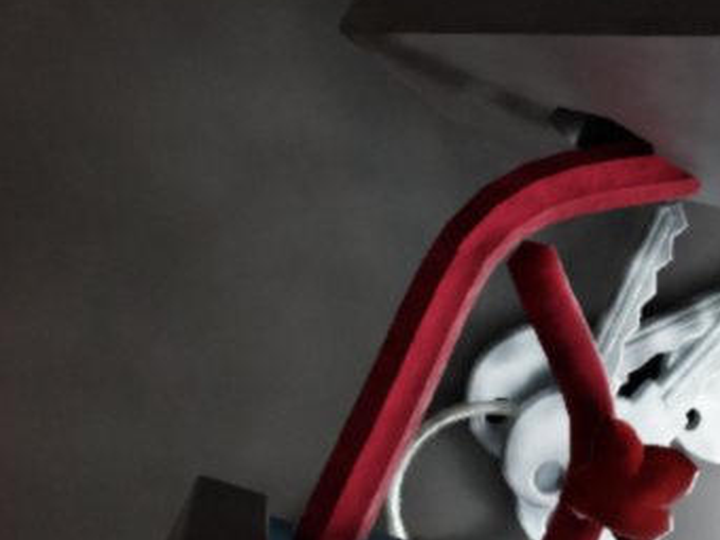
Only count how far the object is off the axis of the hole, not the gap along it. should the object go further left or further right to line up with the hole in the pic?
further right
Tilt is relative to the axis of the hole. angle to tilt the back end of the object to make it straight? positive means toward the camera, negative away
+5°
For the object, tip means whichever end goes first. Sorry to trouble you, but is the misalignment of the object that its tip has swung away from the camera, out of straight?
No
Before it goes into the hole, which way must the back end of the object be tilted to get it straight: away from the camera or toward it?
The back end must be tilted 5° toward the camera.
